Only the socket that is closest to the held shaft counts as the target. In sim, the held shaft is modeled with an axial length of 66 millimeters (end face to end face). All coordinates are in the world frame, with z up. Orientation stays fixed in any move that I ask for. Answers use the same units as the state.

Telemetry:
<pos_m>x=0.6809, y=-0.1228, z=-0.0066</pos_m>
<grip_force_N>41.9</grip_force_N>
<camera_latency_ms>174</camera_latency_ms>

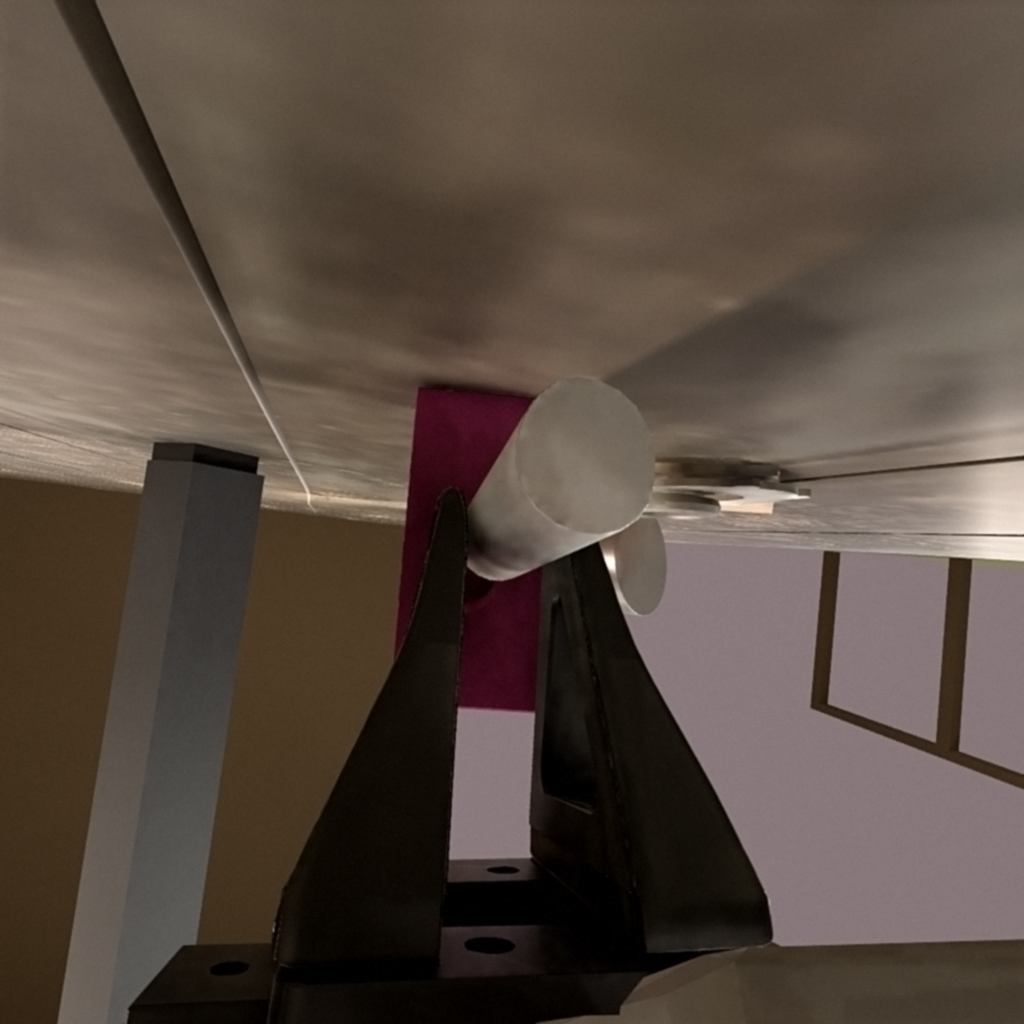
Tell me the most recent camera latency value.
174 ms
